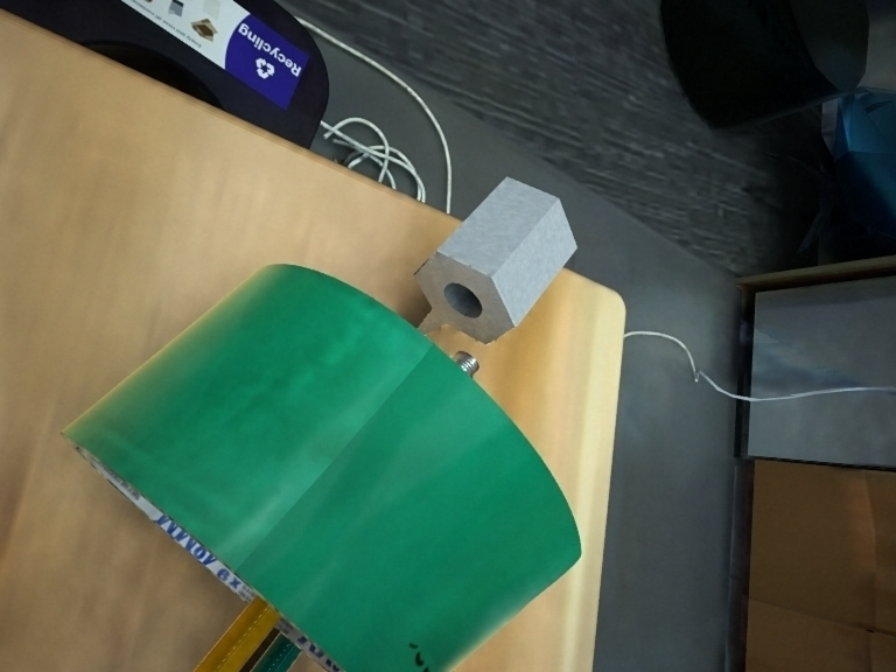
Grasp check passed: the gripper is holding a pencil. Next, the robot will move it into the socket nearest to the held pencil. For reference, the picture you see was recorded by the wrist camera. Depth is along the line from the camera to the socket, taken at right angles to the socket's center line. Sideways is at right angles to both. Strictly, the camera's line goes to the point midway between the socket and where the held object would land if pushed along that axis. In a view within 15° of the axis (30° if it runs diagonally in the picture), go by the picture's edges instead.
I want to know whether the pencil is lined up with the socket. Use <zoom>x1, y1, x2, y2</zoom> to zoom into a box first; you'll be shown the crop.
<zoom>380, 220, 590, 430</zoom>
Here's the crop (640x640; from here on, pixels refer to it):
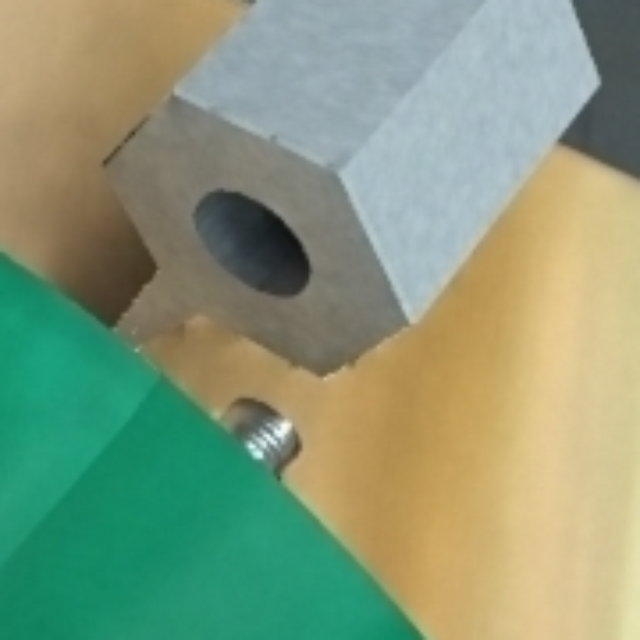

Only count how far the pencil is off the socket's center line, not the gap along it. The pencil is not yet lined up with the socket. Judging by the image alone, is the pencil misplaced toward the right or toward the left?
Toward the right

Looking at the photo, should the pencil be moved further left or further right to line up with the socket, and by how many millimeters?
Further left, 11.6 mm

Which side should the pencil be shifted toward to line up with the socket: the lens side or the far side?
the lens side

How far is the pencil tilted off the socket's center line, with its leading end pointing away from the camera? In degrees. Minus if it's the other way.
1

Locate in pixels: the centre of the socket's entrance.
[251, 243]

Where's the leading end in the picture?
[265, 428]

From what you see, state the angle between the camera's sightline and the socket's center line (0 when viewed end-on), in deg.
57

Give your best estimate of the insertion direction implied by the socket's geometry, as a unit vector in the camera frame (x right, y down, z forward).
[0.56, -0.67, 0.49]

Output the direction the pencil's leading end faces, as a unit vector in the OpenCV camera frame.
[0.56, -0.65, 0.51]

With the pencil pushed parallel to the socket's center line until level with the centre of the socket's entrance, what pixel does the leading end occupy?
[309, 372]
